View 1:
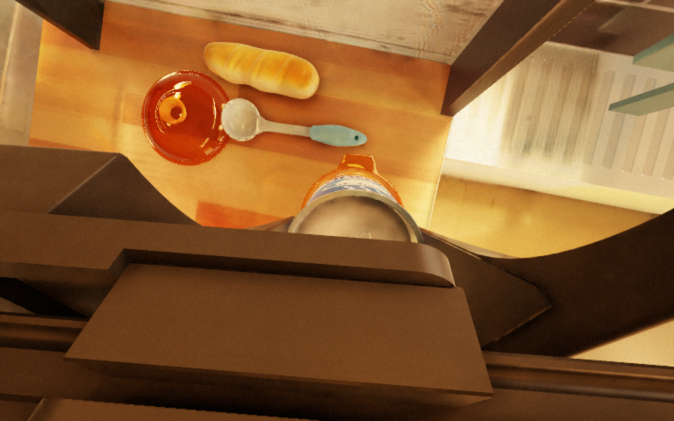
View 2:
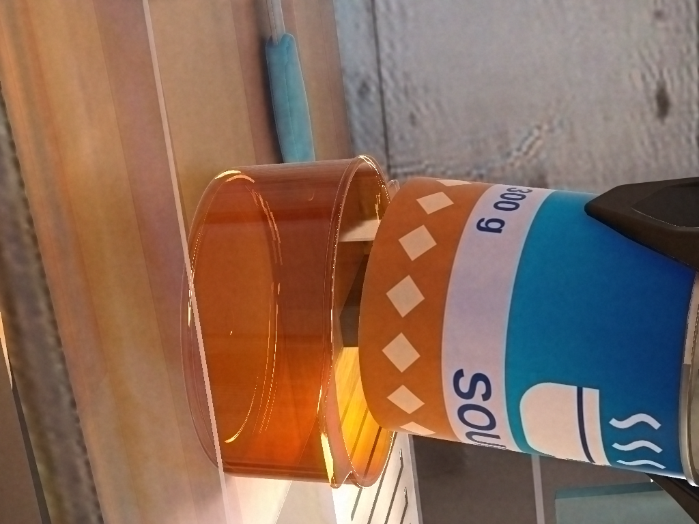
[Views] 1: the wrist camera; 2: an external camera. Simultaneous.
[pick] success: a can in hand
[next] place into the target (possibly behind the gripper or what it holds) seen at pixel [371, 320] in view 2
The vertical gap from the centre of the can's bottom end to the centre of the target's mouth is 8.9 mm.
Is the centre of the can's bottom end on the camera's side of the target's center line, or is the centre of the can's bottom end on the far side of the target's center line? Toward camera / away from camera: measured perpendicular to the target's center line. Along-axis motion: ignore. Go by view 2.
far side

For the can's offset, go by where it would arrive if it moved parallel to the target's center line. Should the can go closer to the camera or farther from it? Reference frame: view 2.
Closer
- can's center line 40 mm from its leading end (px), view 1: [351, 231]

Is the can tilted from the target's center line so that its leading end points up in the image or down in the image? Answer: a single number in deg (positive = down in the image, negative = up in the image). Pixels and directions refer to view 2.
-7

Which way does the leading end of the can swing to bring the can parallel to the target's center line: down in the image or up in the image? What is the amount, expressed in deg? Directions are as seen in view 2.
down, 7 degrees

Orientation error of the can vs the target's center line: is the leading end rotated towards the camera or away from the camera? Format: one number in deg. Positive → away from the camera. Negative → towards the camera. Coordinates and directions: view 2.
9
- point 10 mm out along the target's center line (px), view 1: [352, 220]
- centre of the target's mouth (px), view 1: [352, 219]
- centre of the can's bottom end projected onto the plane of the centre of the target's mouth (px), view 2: [373, 303]
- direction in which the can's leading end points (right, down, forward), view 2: [-0.92, -0.11, 0.38]
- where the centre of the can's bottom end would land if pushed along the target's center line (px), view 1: [350, 212]
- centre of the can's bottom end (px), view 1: [351, 213]
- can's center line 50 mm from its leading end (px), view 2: [599, 328]
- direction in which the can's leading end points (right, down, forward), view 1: [0.04, -0.27, 0.96]
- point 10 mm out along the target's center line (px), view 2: [409, 320]
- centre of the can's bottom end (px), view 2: [407, 303]
